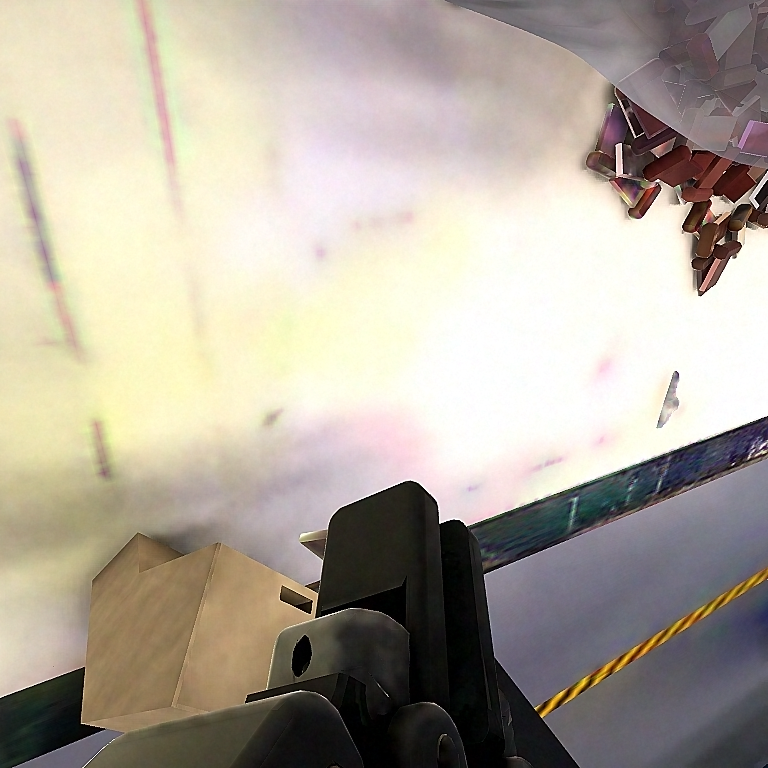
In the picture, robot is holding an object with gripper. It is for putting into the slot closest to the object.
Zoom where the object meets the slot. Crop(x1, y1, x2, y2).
crop(170, 420, 360, 610)
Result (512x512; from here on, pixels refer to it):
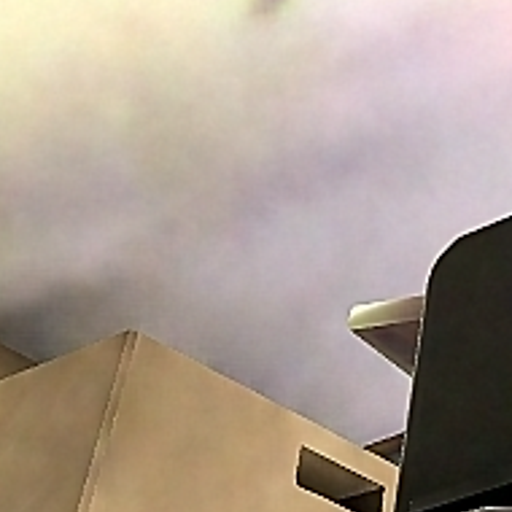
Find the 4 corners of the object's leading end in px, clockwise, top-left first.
[352, 306], [425, 364], [419, 386], [345, 329]
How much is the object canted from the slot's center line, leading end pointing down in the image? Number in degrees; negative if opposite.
-8
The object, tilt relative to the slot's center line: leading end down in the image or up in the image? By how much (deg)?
up, 8°
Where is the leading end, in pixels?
[386, 347]
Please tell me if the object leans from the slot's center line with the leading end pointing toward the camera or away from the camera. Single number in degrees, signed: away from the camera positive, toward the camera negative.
3
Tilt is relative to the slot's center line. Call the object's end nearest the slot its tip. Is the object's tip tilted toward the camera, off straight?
No.
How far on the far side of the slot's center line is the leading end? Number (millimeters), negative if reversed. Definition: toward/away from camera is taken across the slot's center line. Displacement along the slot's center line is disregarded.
-9.1
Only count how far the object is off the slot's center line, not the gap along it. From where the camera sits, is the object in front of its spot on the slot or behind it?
in front
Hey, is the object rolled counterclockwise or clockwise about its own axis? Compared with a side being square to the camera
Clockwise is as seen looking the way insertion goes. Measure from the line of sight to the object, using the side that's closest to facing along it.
clockwise
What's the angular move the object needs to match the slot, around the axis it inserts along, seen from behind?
5 degrees counterclockwise
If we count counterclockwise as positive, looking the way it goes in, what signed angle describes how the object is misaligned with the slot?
-5°
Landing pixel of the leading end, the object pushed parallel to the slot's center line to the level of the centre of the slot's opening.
[248, 394]
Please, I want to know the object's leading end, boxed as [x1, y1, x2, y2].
[345, 306, 425, 386]
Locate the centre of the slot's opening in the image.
[341, 485]
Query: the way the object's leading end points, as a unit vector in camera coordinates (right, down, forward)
[-0.82, 0.28, 0.50]
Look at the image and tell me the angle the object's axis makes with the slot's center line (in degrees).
8°
